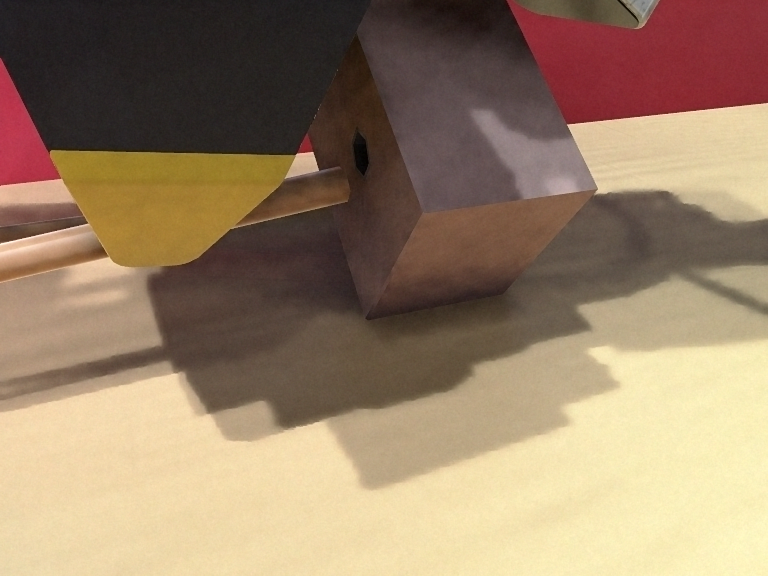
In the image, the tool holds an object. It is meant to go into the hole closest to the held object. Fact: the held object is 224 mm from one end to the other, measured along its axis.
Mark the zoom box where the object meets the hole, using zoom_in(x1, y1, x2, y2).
zoom_in(240, 100, 400, 260)
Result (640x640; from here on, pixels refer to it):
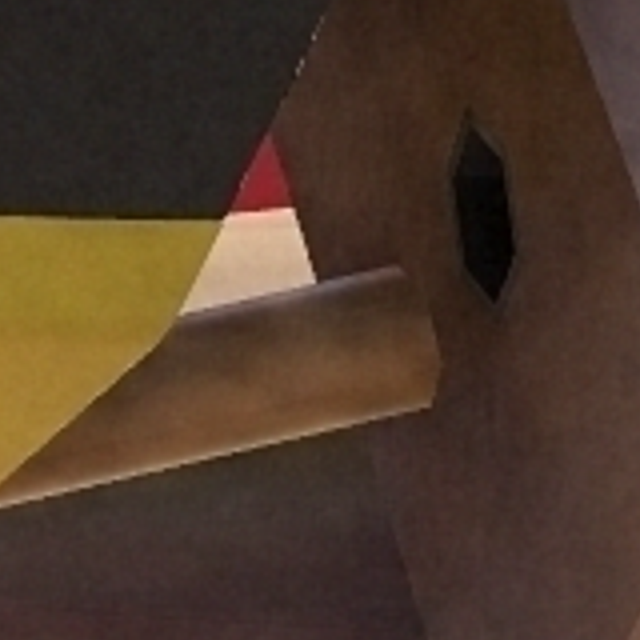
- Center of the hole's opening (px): (483, 215)
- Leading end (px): (413, 335)
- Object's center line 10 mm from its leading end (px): (240, 376)
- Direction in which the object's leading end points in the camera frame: [0.90, -0.27, 0.35]
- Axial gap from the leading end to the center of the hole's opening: 4.9 mm
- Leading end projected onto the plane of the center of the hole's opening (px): (498, 325)
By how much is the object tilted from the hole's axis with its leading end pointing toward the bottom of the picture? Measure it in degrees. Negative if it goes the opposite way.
-6
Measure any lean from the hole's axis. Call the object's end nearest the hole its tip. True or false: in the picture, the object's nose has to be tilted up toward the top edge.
False
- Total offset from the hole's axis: 6.0 mm
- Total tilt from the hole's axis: 6°
